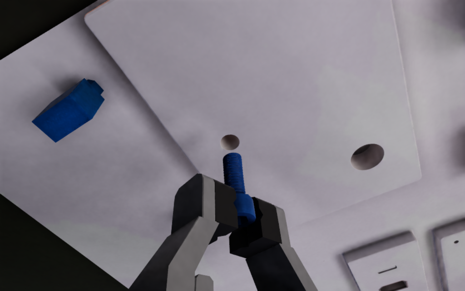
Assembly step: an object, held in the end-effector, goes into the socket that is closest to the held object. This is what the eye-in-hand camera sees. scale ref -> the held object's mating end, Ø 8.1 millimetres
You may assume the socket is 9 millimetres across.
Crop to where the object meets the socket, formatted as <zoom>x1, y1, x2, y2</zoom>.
<zoom>130, 70, 310, 250</zoom>
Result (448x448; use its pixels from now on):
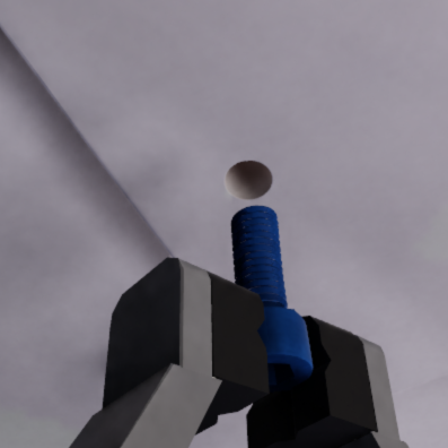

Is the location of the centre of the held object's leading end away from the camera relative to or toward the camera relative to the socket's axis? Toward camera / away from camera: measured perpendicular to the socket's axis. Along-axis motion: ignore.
toward

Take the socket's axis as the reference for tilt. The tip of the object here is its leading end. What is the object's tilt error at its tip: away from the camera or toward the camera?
The tip is off by 16° toward the camera.

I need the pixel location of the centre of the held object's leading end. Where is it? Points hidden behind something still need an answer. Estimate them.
(254, 219)

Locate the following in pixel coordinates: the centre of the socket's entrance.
(248, 180)

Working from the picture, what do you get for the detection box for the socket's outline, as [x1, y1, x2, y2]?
[225, 161, 271, 199]

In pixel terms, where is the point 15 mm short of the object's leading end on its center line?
(261, 297)

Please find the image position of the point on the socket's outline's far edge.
(250, 199)

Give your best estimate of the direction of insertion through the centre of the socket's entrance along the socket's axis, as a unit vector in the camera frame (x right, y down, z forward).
[-0.07, -0.57, 0.82]

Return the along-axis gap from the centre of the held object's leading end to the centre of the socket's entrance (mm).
21.2

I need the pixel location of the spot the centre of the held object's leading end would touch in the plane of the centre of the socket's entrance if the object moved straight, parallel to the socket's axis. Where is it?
(246, 151)

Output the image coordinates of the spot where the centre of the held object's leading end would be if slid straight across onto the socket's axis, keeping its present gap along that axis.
(255, 250)

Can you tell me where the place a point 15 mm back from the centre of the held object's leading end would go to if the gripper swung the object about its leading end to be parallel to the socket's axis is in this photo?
(260, 279)

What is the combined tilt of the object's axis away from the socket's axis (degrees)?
16
